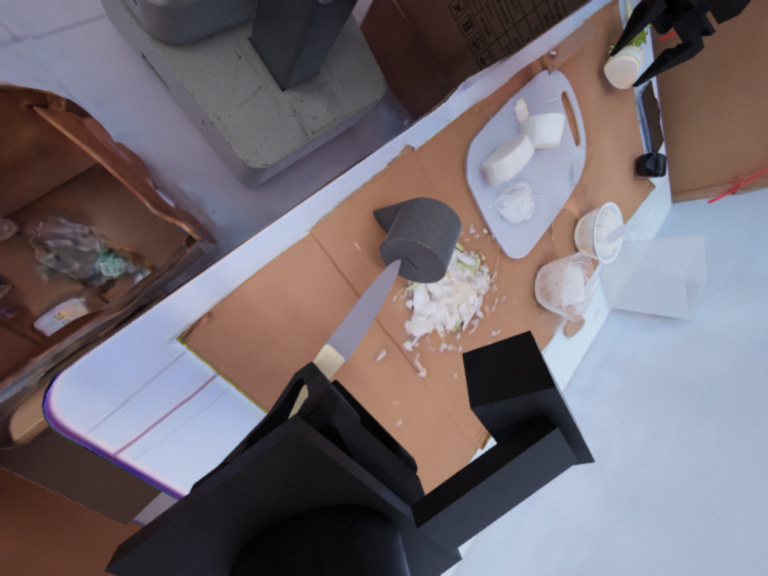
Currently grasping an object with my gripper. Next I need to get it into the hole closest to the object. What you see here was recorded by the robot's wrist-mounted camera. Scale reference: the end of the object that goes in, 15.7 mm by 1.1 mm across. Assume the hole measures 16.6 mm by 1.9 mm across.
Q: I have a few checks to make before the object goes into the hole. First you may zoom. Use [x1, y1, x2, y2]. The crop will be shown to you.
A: [340, 230, 440, 330]
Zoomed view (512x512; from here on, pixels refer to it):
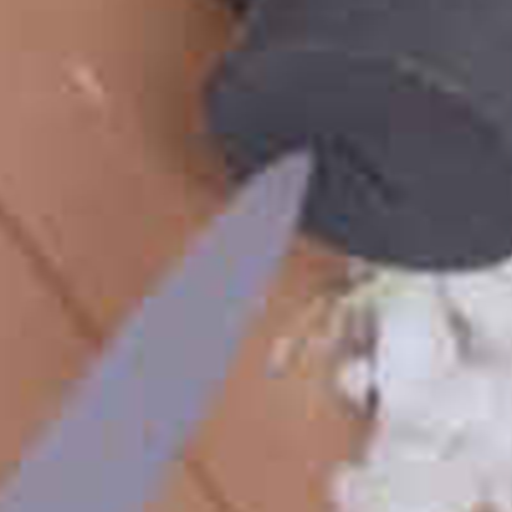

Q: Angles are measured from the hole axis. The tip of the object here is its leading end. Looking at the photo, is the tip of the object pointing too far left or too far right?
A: It's pointing too far right.

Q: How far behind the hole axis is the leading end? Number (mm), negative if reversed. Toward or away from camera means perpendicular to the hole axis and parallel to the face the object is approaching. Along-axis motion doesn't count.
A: -2.2

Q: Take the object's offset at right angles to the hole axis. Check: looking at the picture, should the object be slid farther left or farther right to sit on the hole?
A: Farther right

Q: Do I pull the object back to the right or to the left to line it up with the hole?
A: right

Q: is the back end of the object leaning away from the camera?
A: no

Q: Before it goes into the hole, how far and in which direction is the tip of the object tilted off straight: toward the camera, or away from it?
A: 6° away from the camera

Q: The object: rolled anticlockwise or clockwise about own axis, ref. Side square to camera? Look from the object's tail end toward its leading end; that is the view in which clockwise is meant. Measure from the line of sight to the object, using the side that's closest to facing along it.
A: clockwise
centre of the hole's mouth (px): (366, 169)
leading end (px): (309, 153)
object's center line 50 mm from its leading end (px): (165, 360)
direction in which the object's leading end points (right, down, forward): [0.48, -0.71, 0.52]
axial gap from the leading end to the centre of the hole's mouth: 3.4 mm
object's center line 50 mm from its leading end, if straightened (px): (195, 391)
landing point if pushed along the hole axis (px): (316, 138)
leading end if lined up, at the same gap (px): (360, 184)
